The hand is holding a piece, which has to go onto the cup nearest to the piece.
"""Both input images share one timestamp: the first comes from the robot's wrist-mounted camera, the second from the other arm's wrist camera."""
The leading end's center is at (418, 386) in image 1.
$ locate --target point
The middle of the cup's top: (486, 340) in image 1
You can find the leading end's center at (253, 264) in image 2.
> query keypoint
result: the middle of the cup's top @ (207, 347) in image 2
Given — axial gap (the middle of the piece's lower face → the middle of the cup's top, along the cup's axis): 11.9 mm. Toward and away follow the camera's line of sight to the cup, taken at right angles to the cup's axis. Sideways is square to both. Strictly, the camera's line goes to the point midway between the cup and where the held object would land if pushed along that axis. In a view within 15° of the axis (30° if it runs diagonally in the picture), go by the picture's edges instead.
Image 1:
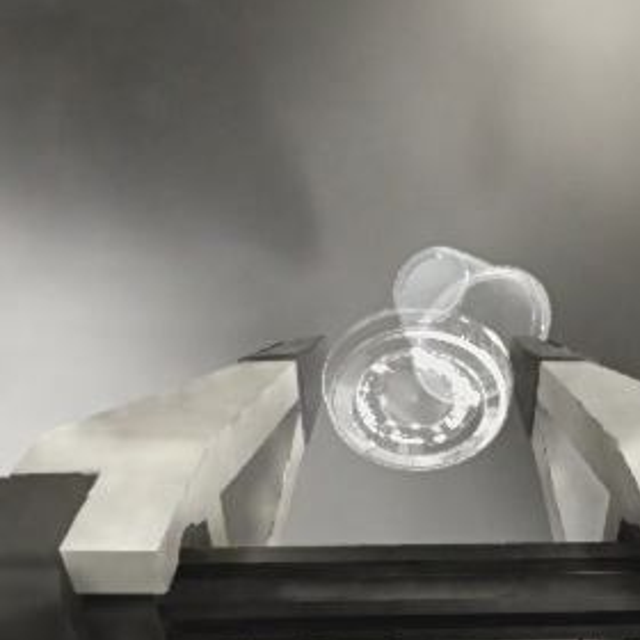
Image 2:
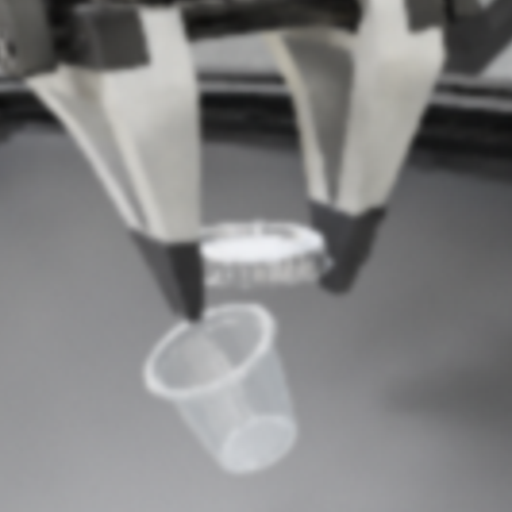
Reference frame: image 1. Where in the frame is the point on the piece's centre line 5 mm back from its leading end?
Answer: (418, 399)
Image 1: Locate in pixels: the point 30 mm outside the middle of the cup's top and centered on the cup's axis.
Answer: (546, 401)
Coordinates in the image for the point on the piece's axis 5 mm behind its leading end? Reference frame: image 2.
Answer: (251, 247)
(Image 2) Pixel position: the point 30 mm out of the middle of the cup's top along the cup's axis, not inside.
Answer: (160, 261)
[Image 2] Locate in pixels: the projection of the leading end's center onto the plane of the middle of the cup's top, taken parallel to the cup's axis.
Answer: (271, 298)
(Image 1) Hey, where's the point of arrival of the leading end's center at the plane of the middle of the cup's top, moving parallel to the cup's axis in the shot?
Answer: (400, 361)
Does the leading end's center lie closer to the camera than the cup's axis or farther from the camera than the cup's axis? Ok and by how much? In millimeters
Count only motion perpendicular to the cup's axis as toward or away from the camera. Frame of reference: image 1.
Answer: 14.6 mm closer
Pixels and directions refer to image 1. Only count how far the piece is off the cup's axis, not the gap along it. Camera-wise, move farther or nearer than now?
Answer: Farther
